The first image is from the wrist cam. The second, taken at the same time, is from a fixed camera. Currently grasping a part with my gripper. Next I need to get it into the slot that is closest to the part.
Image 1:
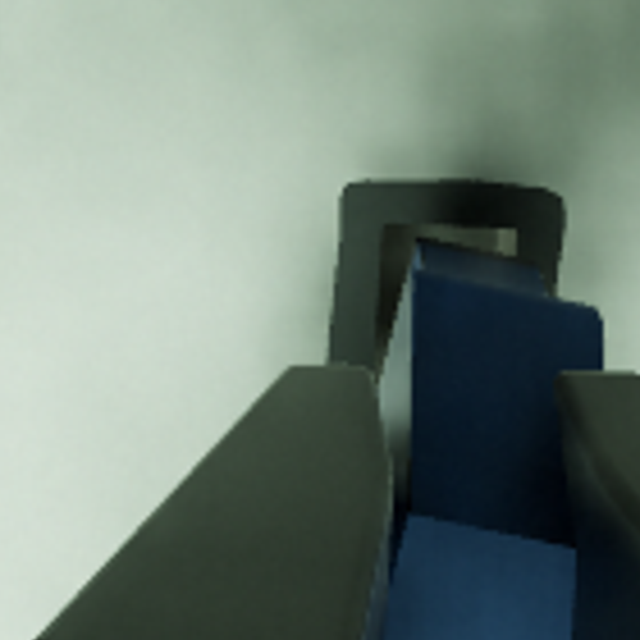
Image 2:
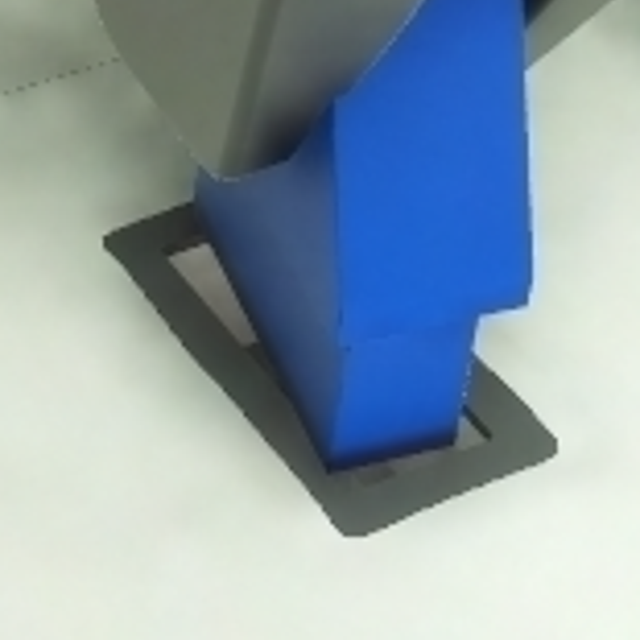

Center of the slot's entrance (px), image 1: (438, 398)
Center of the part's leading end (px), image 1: (435, 405)
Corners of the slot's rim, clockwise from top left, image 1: (380, 220), (521, 228), (495, 571), (358, 564)
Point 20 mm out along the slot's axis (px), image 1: (480, 533)
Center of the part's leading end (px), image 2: (320, 324)
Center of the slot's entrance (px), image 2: (322, 340)
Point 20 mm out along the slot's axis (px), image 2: (354, 4)
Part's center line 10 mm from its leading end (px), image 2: (342, 172)
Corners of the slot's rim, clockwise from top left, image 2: (156, 247), (286, 204), (498, 438), (362, 489)
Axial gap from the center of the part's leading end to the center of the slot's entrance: 0.0012 m
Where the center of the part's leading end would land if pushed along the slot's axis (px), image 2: (318, 342)
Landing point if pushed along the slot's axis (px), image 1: (433, 398)
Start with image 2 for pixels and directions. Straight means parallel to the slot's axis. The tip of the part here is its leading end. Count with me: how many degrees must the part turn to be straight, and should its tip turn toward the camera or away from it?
4 degrees, toward the camera.
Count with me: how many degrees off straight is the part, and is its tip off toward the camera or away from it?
4 degrees, away from the camera.
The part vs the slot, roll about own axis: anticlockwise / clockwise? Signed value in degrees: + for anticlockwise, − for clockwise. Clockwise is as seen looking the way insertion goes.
-9
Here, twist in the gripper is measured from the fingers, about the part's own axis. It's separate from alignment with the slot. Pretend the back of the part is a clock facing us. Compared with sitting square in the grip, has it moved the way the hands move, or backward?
It has moved the way the hands move, 12°.
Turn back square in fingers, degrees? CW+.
-12°
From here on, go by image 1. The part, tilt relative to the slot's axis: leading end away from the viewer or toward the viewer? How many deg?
4° toward
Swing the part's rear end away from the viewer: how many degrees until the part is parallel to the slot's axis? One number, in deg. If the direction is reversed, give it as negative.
-4
